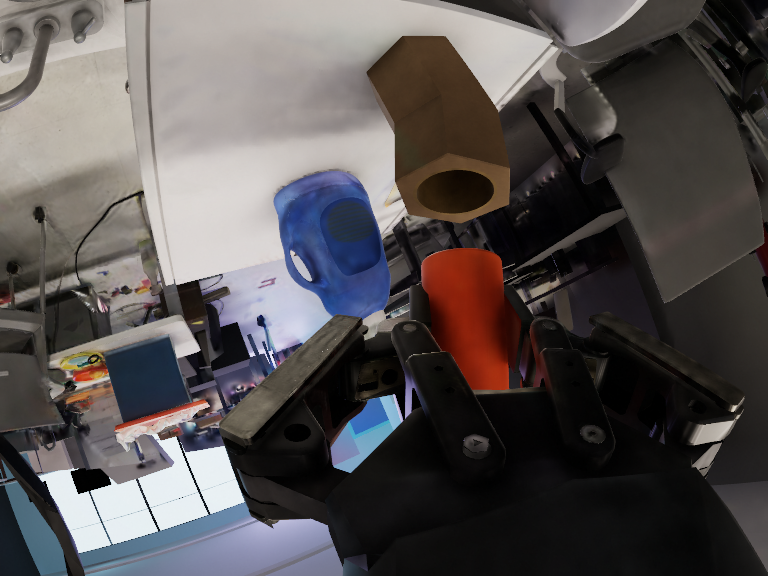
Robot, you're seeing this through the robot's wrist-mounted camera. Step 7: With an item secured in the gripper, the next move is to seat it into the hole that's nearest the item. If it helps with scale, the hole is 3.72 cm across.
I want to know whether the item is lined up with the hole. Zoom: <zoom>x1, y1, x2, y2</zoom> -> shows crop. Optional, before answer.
<zoom>330, 150, 620, 440</zoom>
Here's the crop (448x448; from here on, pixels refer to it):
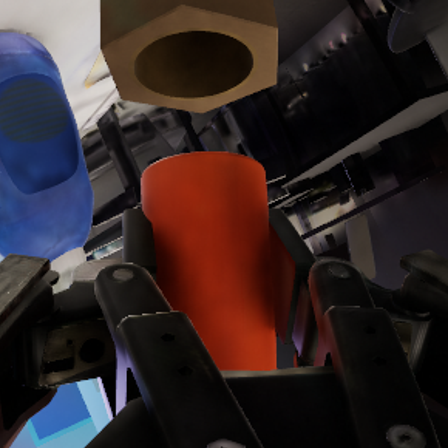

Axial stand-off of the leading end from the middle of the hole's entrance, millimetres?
36.7 mm

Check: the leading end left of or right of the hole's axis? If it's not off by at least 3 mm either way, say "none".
none

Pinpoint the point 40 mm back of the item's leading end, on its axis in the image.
(209, 316)

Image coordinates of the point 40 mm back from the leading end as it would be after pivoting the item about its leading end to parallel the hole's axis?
(210, 314)

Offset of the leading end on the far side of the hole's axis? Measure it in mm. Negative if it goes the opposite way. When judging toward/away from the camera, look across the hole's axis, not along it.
-2.3

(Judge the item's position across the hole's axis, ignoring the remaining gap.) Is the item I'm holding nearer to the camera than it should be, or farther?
It's nearer than it should be.

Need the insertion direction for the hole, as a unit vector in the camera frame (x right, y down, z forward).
[0.01, -0.94, 0.35]

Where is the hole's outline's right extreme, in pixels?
(253, 63)

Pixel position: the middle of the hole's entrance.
(193, 67)

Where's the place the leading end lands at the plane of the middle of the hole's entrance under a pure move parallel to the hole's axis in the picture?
(193, 63)

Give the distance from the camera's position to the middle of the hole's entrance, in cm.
19.2 cm

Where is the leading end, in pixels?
(203, 172)

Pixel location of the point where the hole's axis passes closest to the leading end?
(202, 175)

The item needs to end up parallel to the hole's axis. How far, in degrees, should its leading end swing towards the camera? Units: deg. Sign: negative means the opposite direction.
-4

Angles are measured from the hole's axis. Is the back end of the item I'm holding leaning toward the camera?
No.
